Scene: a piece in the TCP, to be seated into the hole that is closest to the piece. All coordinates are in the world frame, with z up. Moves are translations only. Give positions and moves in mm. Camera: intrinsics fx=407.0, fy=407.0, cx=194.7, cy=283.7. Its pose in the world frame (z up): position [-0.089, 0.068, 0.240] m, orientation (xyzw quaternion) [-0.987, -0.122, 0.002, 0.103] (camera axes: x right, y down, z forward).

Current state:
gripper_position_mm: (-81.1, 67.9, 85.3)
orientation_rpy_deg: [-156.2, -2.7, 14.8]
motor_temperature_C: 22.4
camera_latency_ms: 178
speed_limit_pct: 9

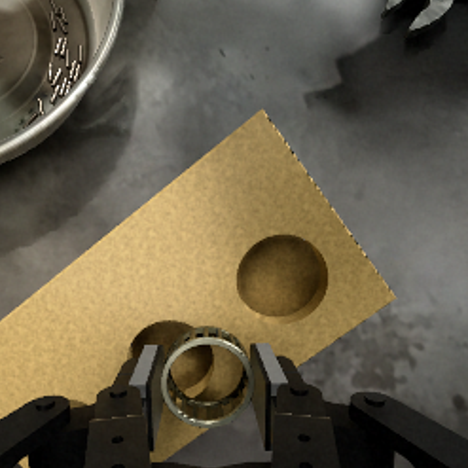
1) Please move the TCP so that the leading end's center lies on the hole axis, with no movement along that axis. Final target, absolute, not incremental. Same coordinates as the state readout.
(-95.5, 65.3, 85.1)

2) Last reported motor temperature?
22.4 C
